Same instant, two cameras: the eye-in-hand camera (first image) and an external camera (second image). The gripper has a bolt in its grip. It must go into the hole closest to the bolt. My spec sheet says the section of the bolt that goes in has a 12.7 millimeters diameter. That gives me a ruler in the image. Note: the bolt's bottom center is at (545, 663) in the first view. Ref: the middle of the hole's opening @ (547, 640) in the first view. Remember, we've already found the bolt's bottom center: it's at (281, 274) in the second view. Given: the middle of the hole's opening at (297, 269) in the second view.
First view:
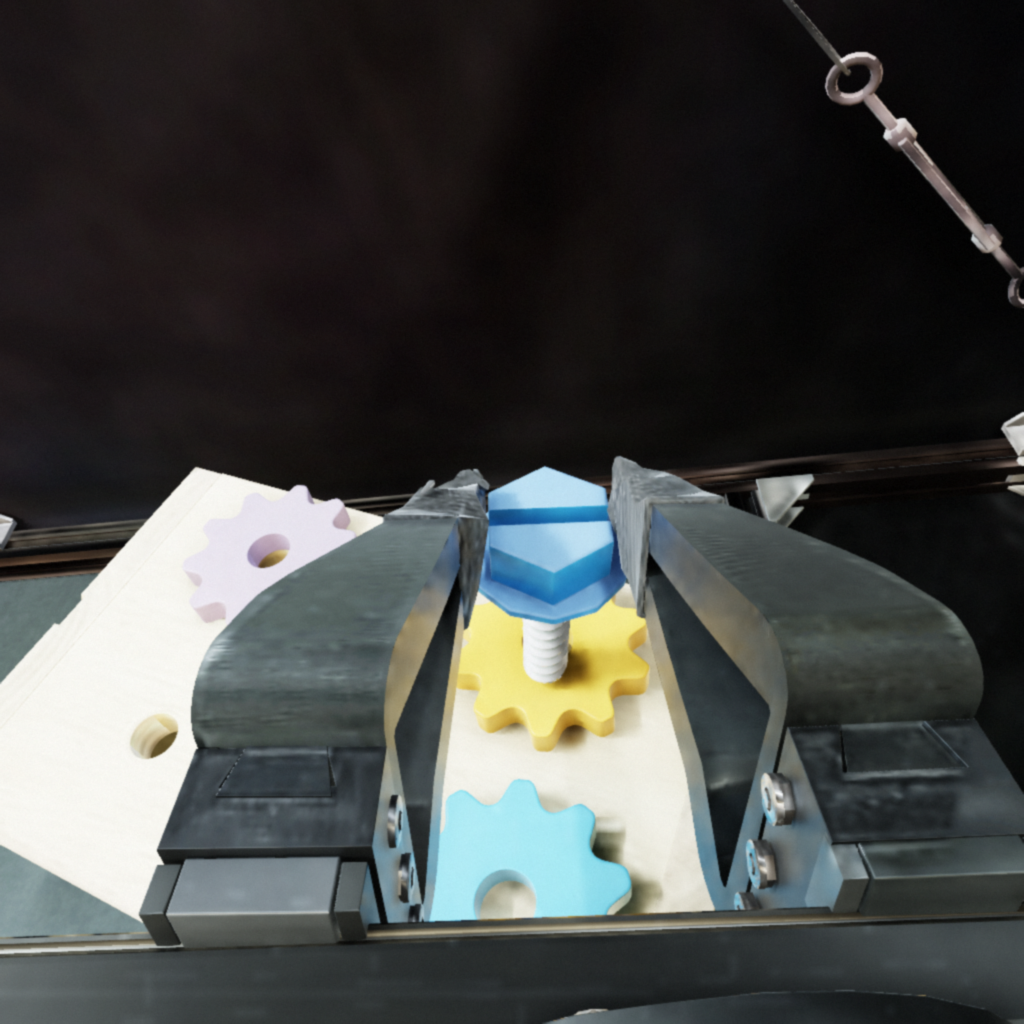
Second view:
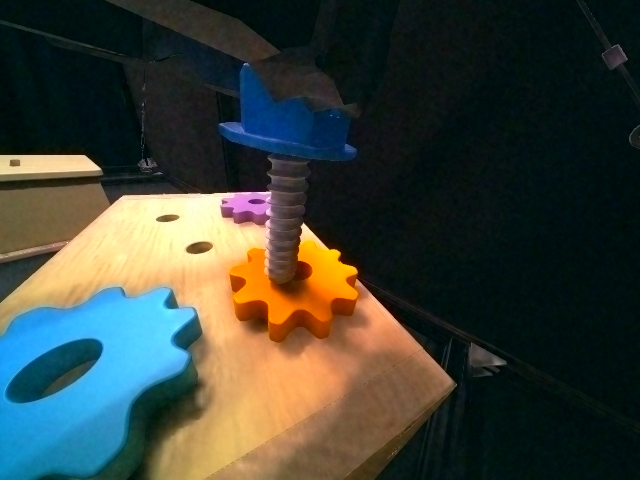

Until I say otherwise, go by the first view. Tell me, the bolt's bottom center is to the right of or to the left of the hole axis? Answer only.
Left
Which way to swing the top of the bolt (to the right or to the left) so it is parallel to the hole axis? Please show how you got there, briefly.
Bottom at (545, 663)
50 mm back along its center line: (548, 543)
If it were straight, that would be at (525, 544)
The difference has a component of 22.7 px to the right
At about 4.85 px/mm, that's 22.7 / 4.85 = 4.7 mm
Its top leans asin(4.7 / 50) = 5° that way, so its bottom points to the left
=> Left
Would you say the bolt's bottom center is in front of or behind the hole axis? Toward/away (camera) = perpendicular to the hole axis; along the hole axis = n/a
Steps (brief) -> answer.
The first view: bottom at (545, 663), hole at (547, 640)
The second view: bottom at (281, 274), hole at (297, 269)
Let g be the gap along the axis, d the offset away from the first view's camera, and s the offset to the right in the first view
s ≈ -1.5 mm
In the first view it looks -5.9 mm out along the axis: 0.52 g + 0.86 d + 0.01 s = -5.9
In the second view it looks -2.0 mm out along the axis: 0.79 g + 0.49 d - 0.38 s = -2.0
Solving: g = 1.6 mm, d = -7.8 mm
=> In front
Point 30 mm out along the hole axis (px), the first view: (537, 573)
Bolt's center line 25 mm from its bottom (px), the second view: (286, 217)
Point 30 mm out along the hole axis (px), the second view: (301, 201)
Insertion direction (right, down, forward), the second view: [-0.10, 0.87, 0.48]
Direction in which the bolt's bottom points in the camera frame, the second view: [-0.17, 0.83, 0.53]
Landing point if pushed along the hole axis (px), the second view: (281, 277)
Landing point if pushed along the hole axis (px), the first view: (545, 667)
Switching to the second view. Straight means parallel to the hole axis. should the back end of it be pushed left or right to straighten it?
left
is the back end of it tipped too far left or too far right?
right
